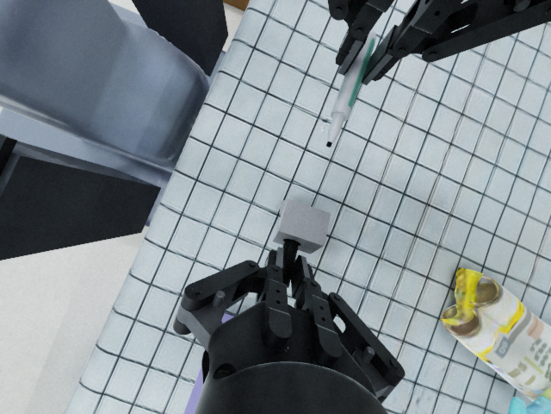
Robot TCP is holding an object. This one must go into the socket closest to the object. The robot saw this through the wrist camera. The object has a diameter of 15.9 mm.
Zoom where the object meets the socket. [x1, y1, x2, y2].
[250, 210, 350, 310]
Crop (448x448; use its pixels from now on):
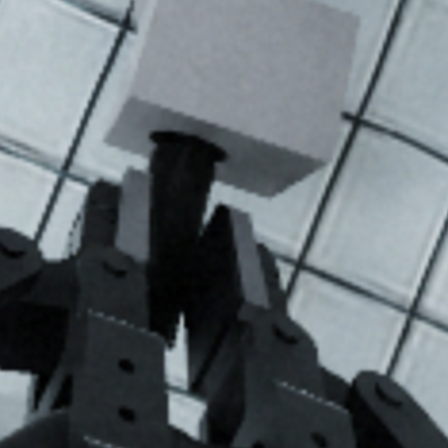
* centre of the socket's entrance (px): (188, 146)
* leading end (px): (183, 161)
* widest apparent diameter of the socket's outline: 82 px
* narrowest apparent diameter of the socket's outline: 24 px
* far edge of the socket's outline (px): (185, 157)
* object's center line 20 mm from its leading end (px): (162, 240)
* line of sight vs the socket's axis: 73.5°
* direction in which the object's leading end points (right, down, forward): [0.27, -0.76, 0.60]
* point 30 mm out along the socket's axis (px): (153, 278)
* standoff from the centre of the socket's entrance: 1.9 mm
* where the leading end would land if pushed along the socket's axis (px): (185, 154)
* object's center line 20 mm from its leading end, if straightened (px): (160, 246)
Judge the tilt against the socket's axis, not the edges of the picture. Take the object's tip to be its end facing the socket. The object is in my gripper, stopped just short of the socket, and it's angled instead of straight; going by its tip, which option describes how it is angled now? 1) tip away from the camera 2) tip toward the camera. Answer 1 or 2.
1
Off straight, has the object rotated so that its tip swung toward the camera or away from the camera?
Away from the camera
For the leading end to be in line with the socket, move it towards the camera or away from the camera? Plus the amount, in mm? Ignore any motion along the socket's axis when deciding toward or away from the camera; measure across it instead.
Unclear from this view: probably between 12.0 mm towards and 1.0 mm away. A closer look or another angle would help.
